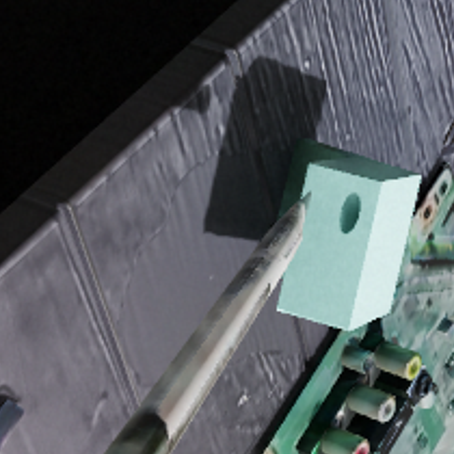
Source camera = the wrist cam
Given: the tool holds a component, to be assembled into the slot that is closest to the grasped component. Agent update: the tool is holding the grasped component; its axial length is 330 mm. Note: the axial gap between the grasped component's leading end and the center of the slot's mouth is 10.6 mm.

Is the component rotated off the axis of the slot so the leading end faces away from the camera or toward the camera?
away
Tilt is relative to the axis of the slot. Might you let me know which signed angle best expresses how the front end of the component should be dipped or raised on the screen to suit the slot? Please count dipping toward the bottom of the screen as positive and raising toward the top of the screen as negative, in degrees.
+10°
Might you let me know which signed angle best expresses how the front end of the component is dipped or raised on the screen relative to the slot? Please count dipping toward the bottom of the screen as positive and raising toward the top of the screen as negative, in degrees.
-10°
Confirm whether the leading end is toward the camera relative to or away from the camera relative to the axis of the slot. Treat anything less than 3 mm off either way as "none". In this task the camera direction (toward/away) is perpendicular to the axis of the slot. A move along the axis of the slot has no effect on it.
away
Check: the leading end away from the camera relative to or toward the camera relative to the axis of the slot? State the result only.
away
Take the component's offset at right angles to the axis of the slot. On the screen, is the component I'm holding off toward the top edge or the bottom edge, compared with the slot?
top
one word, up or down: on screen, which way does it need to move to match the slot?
down
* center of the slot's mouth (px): (349, 213)
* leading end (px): (308, 203)
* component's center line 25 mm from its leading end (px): (292, 226)
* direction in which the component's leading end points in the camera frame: [0.13, -0.23, 0.97]
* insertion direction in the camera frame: [0.31, -0.10, 0.94]
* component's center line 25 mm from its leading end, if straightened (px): (270, 210)
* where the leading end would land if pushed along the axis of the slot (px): (322, 200)
